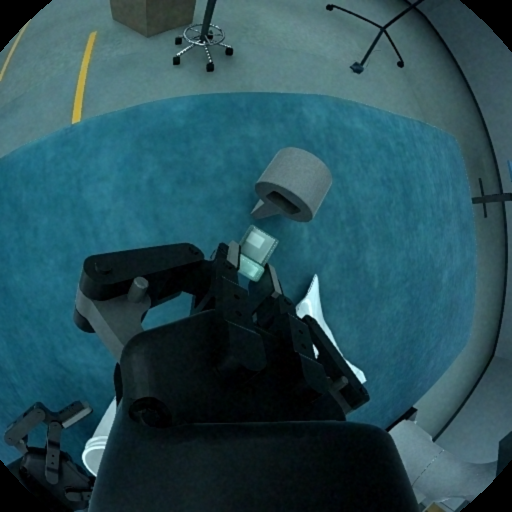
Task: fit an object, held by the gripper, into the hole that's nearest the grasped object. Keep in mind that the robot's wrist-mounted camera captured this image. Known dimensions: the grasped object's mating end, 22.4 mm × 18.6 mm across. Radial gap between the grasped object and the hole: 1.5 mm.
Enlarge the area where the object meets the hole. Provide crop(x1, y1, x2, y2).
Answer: crop(210, 170, 330, 290)
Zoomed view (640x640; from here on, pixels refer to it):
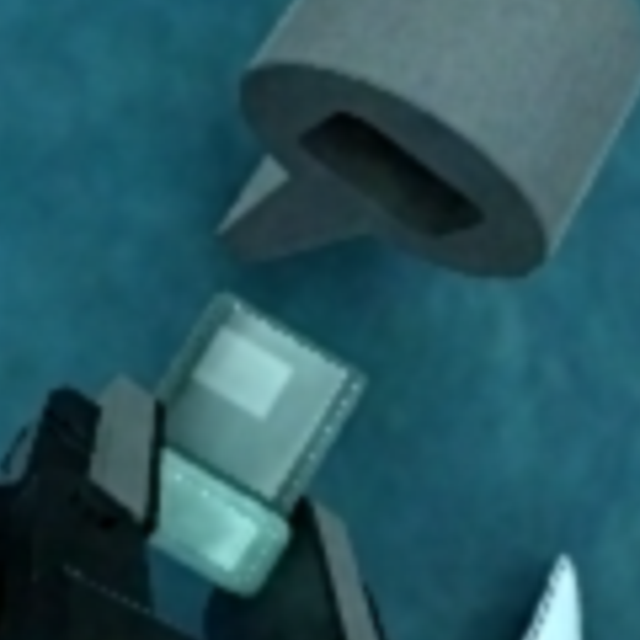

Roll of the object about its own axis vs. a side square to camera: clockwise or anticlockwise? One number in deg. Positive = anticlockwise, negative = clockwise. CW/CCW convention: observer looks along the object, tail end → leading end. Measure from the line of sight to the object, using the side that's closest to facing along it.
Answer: +1

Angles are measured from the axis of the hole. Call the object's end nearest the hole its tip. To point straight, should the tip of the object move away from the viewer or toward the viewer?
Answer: away

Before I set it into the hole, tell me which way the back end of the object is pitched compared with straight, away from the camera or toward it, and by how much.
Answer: Away from the camera by 5°

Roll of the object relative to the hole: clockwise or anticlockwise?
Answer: anticlockwise

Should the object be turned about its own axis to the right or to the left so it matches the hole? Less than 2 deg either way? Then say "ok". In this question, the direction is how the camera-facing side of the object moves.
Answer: right

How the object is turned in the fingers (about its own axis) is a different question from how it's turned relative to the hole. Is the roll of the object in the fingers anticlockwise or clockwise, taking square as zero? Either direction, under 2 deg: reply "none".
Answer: anticlockwise
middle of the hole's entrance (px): (389, 178)
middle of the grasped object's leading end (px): (291, 340)
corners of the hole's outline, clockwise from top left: (291, 141), (346, 105), (495, 219), (426, 241)
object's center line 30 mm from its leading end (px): (173, 535)
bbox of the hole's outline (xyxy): [291, 105, 495, 241]
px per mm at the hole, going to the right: 7.1
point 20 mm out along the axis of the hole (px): (318, 294)
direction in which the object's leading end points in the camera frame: [0.51, -0.86, 0.05]
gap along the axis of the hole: 28.1 mm
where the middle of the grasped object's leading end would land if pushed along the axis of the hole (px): (394, 172)
